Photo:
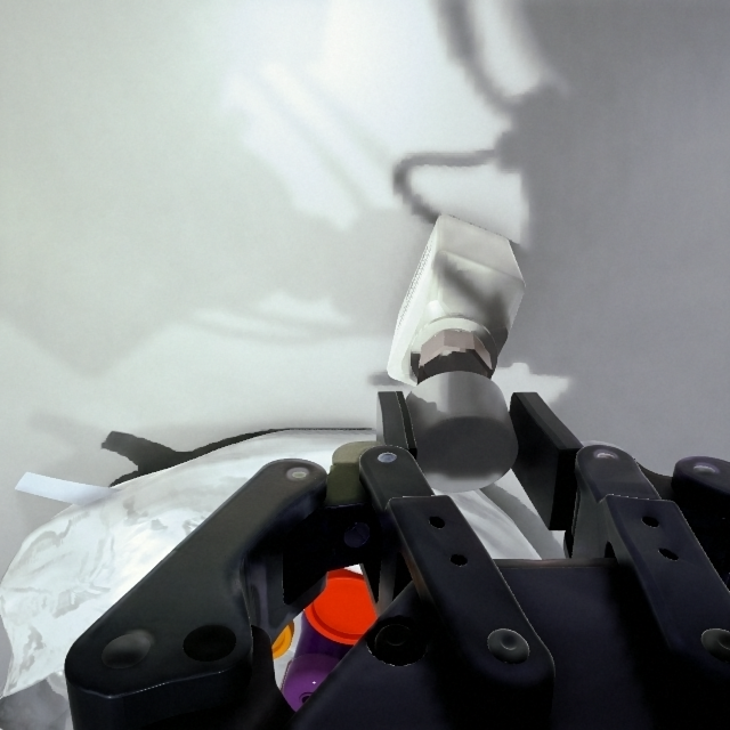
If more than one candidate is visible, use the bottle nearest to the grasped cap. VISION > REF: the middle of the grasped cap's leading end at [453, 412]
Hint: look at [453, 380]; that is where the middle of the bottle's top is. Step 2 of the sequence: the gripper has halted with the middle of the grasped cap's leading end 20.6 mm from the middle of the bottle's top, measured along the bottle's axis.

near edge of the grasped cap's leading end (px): [454, 371]
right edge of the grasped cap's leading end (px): [505, 406]
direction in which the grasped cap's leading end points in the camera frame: [-0.03, -0.61, 0.79]
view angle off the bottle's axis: 26.9°
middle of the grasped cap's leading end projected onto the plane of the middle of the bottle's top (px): [452, 379]
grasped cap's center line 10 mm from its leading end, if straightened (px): [453, 430]

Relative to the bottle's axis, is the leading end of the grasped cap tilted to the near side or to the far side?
near side

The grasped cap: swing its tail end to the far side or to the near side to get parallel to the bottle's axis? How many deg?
near side, 12.7°

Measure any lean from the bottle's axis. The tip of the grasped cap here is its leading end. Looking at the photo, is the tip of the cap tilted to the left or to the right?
To the left.

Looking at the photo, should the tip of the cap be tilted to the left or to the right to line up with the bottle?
To the right.

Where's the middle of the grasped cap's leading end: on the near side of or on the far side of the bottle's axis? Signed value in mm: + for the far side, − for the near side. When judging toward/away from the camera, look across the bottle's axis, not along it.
-0.3

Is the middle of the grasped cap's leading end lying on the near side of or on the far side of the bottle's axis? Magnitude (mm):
near side, 0.3 mm
